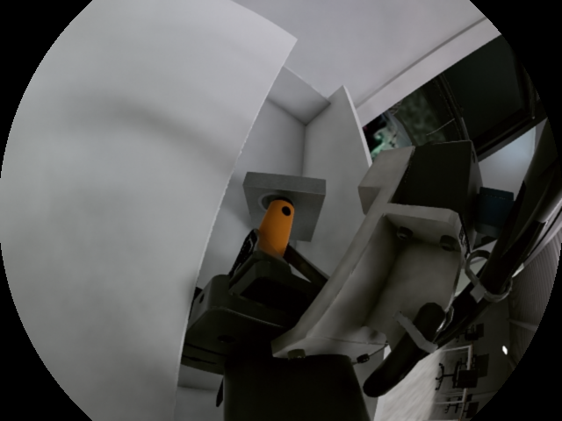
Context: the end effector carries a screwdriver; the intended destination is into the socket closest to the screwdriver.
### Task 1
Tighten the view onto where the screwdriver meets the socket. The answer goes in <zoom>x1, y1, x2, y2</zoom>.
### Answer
<zoom>230, 170, 330, 270</zoom>
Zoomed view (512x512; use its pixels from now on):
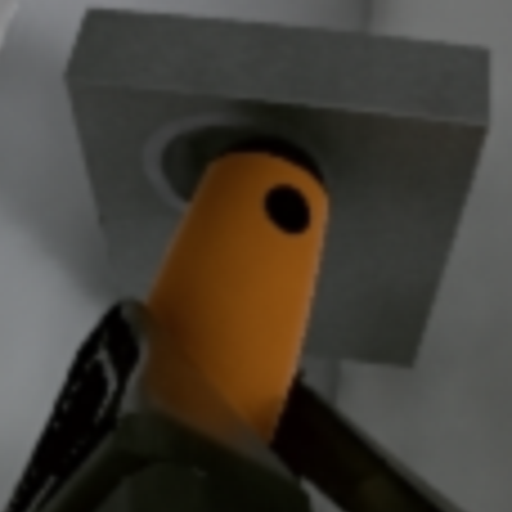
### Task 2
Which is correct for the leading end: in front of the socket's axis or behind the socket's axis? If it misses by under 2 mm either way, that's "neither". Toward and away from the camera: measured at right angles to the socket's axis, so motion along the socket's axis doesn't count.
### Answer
in front
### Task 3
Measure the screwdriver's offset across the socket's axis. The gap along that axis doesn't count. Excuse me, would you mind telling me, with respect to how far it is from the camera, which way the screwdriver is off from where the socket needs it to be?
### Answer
Too near the camera
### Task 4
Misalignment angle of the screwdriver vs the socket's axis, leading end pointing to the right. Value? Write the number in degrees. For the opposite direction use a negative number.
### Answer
7.2
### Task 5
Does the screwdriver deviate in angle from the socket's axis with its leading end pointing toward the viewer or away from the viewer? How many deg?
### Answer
1.9° away
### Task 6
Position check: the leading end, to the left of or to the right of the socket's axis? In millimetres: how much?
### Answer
6.7 mm right
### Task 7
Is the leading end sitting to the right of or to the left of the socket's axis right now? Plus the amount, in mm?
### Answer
6.7 mm right
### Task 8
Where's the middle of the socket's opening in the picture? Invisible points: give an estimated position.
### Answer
(235,173)
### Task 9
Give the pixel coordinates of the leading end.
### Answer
(274,166)
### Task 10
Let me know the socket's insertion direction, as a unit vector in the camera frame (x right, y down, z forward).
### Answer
[0.14, -0.83, 0.54]
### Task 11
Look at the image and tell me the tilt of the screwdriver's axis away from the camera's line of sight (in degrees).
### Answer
53.3
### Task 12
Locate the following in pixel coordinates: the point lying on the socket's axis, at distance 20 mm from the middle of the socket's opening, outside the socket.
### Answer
(218,266)
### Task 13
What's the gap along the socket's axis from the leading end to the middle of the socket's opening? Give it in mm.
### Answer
1.6 mm
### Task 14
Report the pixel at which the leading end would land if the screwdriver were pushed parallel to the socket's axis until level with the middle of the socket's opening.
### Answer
(275,159)
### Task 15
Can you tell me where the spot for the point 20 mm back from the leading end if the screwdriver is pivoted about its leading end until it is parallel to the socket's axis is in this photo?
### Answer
(259,262)
